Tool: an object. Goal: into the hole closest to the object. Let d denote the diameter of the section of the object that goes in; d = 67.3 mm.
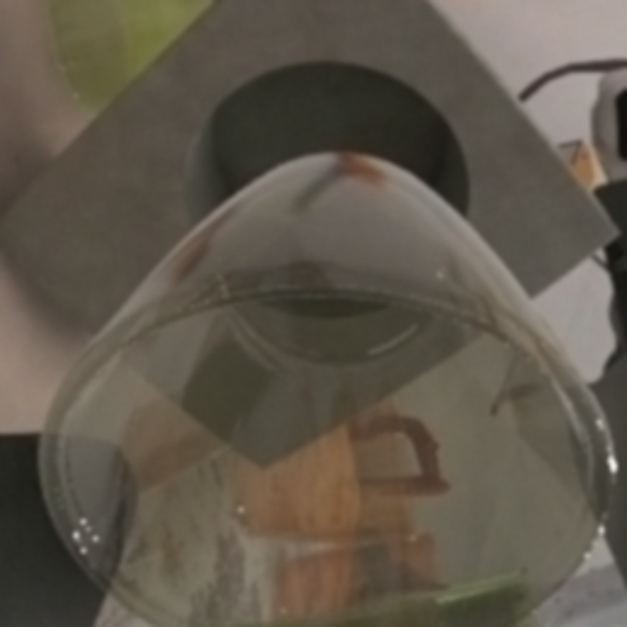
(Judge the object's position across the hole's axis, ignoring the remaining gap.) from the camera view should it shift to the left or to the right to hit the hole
to the left
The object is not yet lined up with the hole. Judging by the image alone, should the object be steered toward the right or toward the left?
Toward the left
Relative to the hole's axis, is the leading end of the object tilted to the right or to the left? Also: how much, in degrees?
0°
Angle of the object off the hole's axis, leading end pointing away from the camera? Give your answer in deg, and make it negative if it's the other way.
6
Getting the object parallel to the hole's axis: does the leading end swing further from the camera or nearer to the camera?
Nearer
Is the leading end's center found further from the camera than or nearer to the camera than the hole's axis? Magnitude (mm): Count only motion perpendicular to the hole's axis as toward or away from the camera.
Further, 6.8 mm
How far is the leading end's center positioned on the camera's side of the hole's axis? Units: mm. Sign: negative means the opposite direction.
-6.8
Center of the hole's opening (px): (325, 201)
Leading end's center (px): (338, 267)
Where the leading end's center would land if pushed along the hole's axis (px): (339, 226)
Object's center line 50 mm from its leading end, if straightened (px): (333, 424)
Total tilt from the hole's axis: 6°
